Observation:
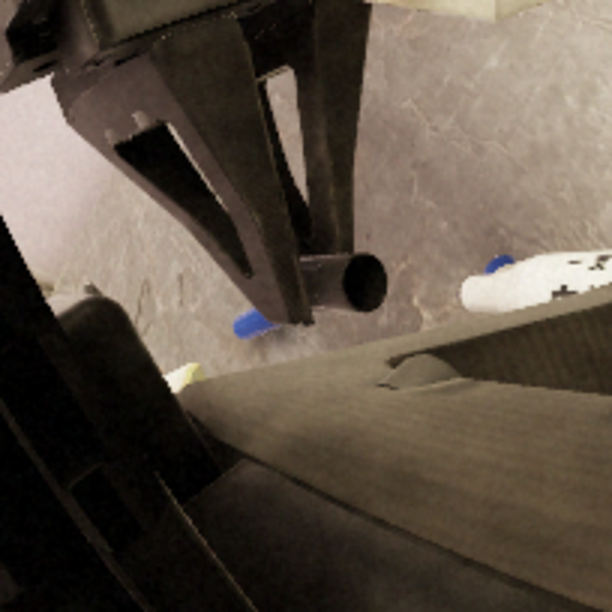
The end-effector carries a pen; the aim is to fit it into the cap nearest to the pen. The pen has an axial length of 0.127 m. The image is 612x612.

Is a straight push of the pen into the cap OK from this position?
Not yet. Tilt the pen's tail end 7° further from the camera, pivoting on its leading end. Move the pen 2.5 mm toward the top of the picture and 2.9 mm further from the camera. Then slide it straight in.
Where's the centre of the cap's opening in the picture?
(365, 282)
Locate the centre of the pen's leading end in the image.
(458, 293)
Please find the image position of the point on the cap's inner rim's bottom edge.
(365, 309)
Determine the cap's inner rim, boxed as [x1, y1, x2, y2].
[344, 256, 385, 309]
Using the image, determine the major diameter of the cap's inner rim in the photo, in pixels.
53
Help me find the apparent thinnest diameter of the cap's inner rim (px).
41
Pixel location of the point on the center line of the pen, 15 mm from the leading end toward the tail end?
(510, 294)
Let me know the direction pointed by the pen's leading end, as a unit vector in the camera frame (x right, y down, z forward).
[-0.60, 0.02, 0.80]
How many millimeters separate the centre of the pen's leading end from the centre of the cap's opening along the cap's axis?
32.3 mm
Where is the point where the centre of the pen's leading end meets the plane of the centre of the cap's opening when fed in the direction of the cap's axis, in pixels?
(355, 293)
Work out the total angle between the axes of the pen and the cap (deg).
7
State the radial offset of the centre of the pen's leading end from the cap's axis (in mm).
3.8
